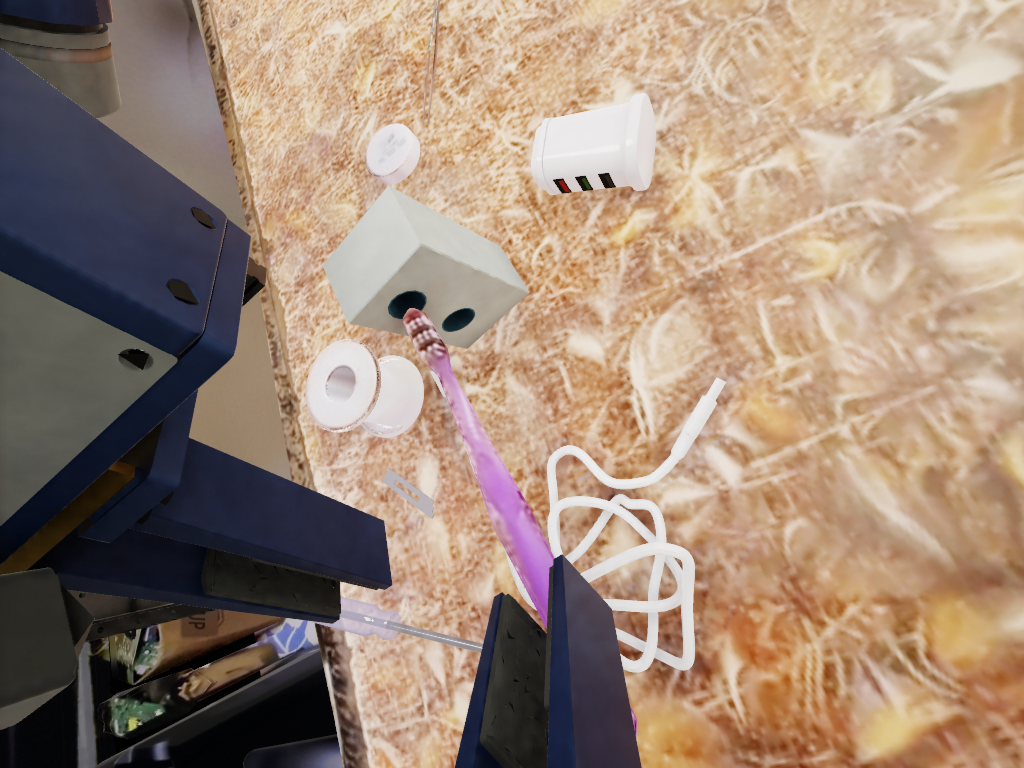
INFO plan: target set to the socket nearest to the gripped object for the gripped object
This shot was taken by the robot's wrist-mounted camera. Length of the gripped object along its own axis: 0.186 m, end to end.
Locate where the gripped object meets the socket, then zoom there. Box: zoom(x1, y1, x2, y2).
zoom(380, 260, 510, 390)
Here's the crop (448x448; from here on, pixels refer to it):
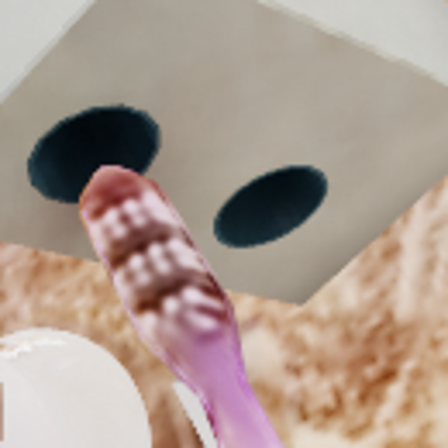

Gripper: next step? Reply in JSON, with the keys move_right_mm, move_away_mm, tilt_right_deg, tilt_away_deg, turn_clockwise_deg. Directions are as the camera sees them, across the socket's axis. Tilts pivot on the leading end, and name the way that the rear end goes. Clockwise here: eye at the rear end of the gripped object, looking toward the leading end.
{"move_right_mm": -0.6, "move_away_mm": -2.7, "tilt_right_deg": 1, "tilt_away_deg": 7, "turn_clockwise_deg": 0}

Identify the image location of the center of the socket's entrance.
[94, 156]

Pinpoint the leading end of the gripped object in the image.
[112, 182]

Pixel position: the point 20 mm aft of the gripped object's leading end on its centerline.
[165, 288]

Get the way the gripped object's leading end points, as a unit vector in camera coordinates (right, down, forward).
[-0.44, -0.77, 0.47]

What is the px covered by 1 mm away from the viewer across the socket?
4.3

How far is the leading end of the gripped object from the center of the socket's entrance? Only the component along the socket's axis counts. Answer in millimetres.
3.1 mm

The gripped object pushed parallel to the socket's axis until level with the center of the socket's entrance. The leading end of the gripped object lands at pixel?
[103, 165]

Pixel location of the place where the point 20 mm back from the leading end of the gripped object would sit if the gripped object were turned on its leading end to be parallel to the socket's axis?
[170, 296]
